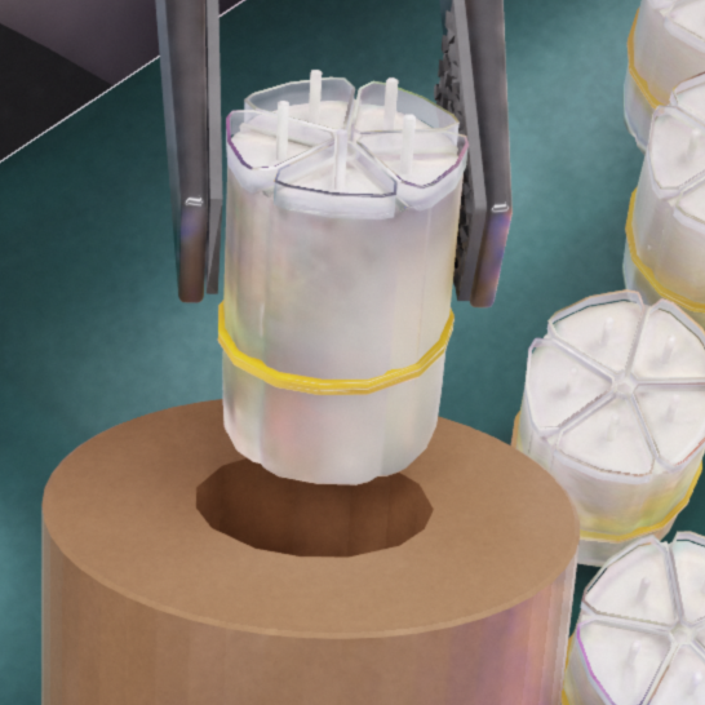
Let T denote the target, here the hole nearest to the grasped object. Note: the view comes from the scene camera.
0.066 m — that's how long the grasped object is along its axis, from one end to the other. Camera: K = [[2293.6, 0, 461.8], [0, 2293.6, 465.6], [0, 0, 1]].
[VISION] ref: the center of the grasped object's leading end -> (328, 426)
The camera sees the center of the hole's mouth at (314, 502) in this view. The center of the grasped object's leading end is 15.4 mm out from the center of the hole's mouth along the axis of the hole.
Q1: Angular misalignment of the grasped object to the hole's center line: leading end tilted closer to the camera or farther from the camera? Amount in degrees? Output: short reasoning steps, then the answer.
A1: If it were straight, the grasped object would be seen about 66° from end-on
It's seen about 54° from end-on
Its rear end leans 66 - 54 = 12° closer to the camera, so its leading end points farther from the camera
=> 12° farther
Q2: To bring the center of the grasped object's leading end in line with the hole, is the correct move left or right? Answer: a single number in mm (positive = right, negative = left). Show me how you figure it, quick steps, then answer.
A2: Leading end at (328, 426), hole at (314, 502)
Gap along the axis ≈ 15.4 mm
Pushed straight in, it lands at (323, 502)
Its miss has a component of 9.6 px right
Scale that way ≈ 5.5 px/mm
Offset = 9.6 / 5.5 = 1.7 mm
=> -1.7
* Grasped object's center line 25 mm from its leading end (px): (335, 308)
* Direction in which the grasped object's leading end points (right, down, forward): [-0.09, 0.80, 0.59]
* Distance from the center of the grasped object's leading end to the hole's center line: 1.7 mm
